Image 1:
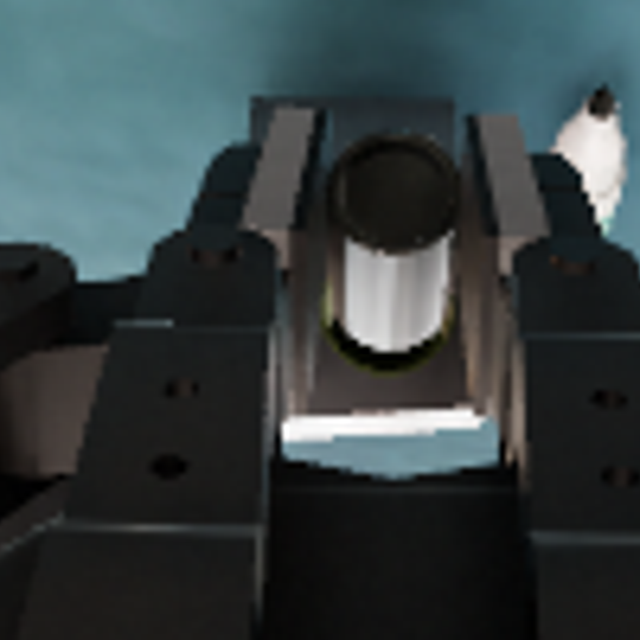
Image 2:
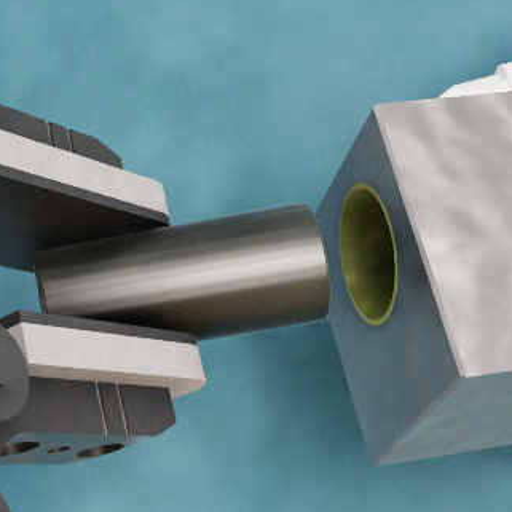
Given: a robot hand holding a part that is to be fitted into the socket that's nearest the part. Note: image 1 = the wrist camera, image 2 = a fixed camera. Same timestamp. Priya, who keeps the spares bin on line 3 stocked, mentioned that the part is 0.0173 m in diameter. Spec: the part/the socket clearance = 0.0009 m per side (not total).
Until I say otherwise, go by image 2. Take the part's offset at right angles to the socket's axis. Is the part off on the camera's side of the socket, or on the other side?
the other side
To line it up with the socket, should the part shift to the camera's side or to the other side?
the camera's side
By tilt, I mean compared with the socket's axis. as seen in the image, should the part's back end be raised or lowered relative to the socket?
it should be raised.
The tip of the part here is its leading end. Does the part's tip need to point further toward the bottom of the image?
Yes
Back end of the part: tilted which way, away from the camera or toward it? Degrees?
Away from the camera, 7°
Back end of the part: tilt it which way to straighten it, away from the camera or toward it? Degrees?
Toward the camera, 7°
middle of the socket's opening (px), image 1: (387, 308)
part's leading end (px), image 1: (390, 293)
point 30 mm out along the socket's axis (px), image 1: (391, 268)
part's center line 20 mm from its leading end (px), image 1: (392, 246)
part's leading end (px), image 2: (313, 261)
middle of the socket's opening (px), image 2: (366, 254)
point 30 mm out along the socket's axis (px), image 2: (165, 279)
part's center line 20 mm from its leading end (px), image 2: (176, 285)
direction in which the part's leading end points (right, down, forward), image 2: [0.98, -0.17, 0.10]
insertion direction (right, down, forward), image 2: [0.97, -0.12, 0.22]
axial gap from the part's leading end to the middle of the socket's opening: 8 mm
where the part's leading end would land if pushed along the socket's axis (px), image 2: (364, 255)
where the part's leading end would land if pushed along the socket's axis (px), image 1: (389, 302)
